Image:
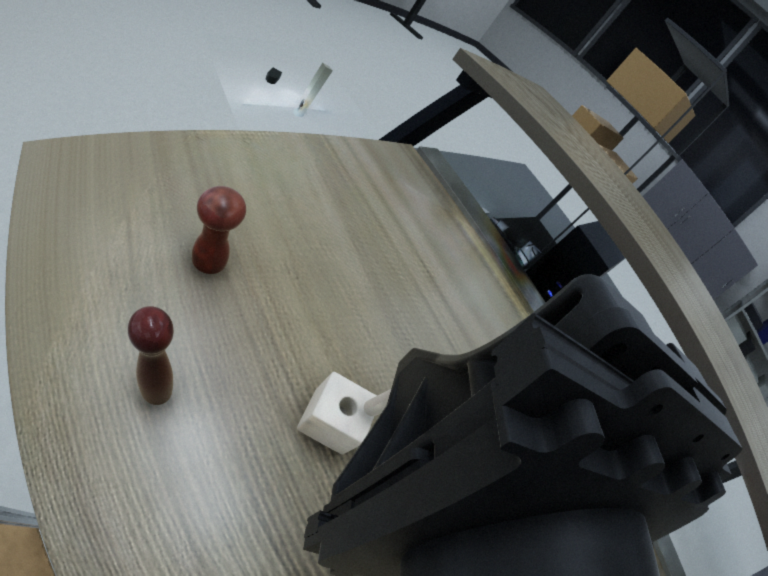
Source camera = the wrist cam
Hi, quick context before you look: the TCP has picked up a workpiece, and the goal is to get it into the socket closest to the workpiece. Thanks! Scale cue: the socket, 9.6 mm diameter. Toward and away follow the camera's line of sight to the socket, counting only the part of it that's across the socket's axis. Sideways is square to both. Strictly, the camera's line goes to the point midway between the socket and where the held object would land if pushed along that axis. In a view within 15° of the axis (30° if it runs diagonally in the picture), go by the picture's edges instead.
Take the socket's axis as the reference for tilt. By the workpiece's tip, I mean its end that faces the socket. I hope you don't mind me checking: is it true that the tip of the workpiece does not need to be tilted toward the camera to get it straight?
No

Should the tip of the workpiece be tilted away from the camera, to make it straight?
No

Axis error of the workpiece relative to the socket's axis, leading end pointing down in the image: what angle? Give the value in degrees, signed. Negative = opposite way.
-5.6

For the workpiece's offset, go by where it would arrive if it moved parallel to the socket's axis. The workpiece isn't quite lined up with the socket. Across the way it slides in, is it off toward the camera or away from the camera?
away

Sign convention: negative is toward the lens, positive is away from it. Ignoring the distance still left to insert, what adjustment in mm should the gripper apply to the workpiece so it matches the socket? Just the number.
-8.1

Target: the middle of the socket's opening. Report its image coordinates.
x=348, y=406

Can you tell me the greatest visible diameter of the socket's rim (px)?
20

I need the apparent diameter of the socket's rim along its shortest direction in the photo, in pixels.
17

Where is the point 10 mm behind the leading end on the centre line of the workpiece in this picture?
x=380, y=404

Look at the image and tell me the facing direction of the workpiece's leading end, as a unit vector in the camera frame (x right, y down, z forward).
[-0.48, 0.45, 0.75]

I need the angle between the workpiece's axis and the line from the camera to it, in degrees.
30.1

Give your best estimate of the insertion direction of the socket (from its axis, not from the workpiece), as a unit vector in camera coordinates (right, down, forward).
[-0.46, 0.55, 0.70]

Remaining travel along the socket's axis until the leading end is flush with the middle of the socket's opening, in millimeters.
2.9 mm

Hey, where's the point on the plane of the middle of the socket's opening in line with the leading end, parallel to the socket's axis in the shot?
x=368, y=409
